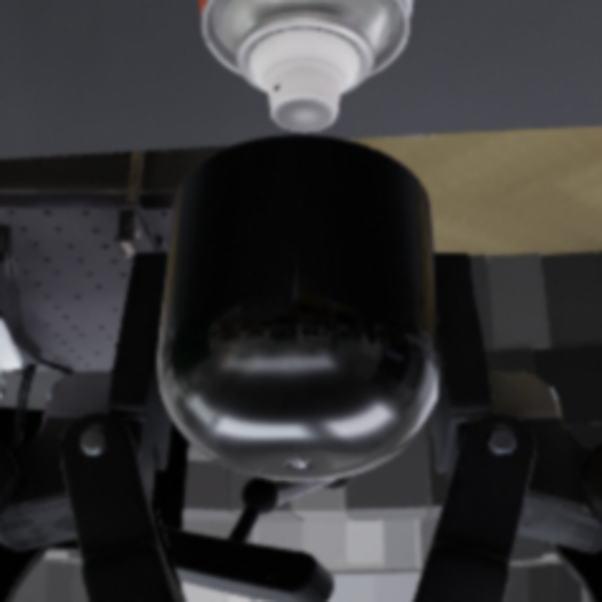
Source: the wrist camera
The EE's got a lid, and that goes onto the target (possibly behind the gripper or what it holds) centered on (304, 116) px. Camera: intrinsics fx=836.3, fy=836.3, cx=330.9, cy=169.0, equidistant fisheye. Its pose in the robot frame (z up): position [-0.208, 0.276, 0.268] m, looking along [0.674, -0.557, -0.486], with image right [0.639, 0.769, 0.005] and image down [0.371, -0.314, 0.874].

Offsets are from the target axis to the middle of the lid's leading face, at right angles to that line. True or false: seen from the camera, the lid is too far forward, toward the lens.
True

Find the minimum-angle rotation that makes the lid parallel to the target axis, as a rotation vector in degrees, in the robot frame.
[6, 7, 0]

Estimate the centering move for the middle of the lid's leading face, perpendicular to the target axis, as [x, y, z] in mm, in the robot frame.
[2.9, -2.3, 0.0]

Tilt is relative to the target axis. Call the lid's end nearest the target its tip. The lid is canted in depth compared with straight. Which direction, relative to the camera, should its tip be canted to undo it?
Toward the camera
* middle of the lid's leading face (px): (301, 218)
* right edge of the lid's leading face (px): (429, 219)
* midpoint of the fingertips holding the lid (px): (302, 275)
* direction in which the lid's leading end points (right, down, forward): [-0.01, -0.78, 0.62]
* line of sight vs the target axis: 57°
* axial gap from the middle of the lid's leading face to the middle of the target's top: 27.1 mm
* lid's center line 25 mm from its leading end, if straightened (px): (300, 334)
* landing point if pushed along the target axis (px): (303, 107)
